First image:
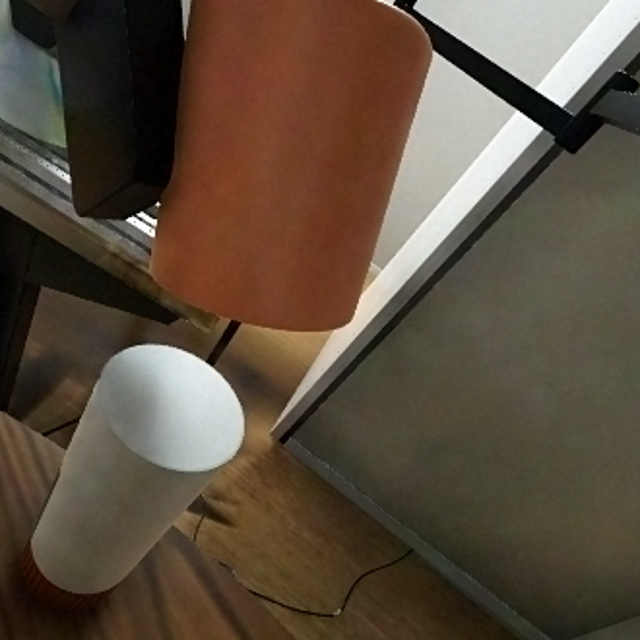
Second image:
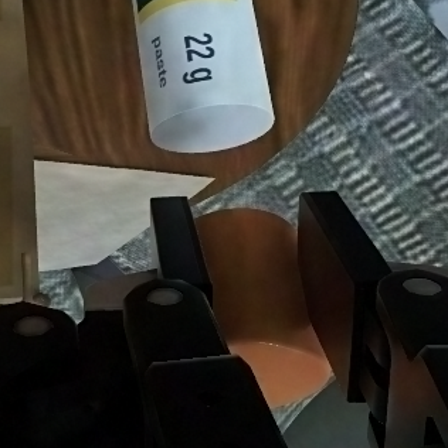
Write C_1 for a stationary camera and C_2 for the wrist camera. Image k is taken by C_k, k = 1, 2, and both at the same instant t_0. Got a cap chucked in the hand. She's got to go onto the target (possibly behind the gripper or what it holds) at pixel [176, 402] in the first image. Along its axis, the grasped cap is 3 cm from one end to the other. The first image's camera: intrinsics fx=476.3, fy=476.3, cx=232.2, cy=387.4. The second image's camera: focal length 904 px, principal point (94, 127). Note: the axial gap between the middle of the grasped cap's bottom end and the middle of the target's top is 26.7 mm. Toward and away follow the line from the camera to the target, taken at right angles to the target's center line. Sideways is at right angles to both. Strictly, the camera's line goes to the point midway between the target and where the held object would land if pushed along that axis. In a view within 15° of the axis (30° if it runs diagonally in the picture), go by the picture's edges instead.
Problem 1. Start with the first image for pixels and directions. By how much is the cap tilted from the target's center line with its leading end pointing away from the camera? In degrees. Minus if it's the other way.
-13

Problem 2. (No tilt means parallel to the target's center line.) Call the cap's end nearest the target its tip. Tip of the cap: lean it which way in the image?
Left

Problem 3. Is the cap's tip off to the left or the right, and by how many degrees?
The right, 19°

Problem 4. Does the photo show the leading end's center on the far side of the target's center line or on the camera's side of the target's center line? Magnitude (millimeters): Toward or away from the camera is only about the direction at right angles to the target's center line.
0 mm

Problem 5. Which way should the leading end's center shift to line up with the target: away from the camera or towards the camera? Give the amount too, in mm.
0 mm
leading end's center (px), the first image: (252, 288)
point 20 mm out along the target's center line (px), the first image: (228, 321)
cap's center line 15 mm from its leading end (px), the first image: (282, 169)
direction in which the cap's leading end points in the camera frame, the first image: [-0.22, 0.85, 0.47]
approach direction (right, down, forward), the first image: [-0.45, 0.60, 0.66]
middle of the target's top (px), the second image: (212, 130)
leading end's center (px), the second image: (231, 250)
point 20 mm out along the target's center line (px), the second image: (226, 218)
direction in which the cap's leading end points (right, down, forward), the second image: [-0.03, -0.71, 0.71]
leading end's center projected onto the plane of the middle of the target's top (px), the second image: (212, 130)
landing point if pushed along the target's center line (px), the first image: (177, 404)

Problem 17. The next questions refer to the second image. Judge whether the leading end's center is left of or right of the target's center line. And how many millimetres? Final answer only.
0 mm
